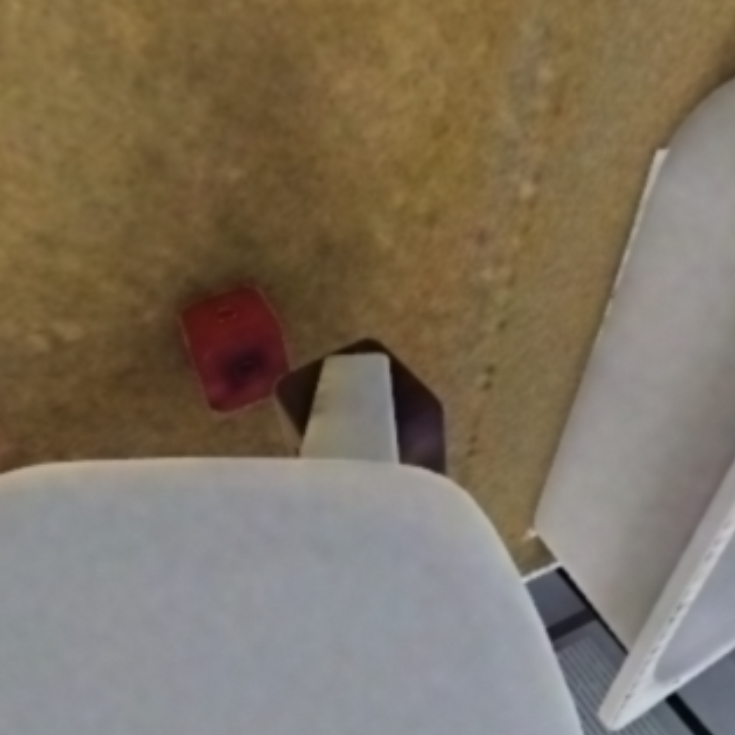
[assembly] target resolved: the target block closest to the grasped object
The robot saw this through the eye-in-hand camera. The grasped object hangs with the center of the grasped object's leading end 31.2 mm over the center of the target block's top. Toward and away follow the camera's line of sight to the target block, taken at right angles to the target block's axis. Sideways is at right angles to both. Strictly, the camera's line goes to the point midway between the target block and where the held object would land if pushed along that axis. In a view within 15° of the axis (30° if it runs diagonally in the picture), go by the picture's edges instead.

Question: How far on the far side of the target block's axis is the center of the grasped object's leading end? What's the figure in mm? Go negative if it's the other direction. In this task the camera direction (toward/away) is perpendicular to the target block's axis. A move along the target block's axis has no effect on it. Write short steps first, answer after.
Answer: Leading end at (329, 395), target block at (247, 372)
Gap along the axis ≈ 31.2 mm
Pushed straight on, it lands at (294, 340)
Its miss has a component of 4.2 px towards the camera
Scale that way ≈ 2.14 px/mm
Offset = 4.2 / 2.14 = 2.0 mm
Answer: -2.0
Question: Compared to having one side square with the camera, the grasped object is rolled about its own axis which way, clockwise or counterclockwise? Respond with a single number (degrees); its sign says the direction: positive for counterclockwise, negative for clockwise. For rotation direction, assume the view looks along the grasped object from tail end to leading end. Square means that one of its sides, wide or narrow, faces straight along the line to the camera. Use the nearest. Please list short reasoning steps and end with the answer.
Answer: Across its leading end, its midline runs from (279, 420) to (377, 372)
Square to the camera, that would run from (285, 431) to (372, 361)
So it's rolled about 19° clockwise
Answer: -19
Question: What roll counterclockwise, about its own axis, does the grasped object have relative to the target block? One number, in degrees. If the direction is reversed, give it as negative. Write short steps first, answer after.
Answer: Across its leading end, its midline runs from (279, 420) to (377, 372)
Matched to the target block, that would run from (279, 419) to (377, 373)
So it's rolled about 1° counterclockwise
Answer: 1
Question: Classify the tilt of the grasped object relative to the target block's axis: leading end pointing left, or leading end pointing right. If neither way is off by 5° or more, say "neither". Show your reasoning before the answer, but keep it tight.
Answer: Leading end at (329, 395)
10 mm back along its center line: (345, 416)
If it were straight, that would be at (343, 417)
The difference has a component of 2.0 px right
At about 3.39 px/mm, that's 2.0 / 3.39 = 0.6 mm
Its tail end leans asin(0.6 / 10) = 3° that way, so its leading end points left
Answer: neither
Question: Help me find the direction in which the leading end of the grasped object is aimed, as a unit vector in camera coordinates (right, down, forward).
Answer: [-0.42, -0.40, 0.82]
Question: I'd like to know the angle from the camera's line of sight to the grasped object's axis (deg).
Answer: 48
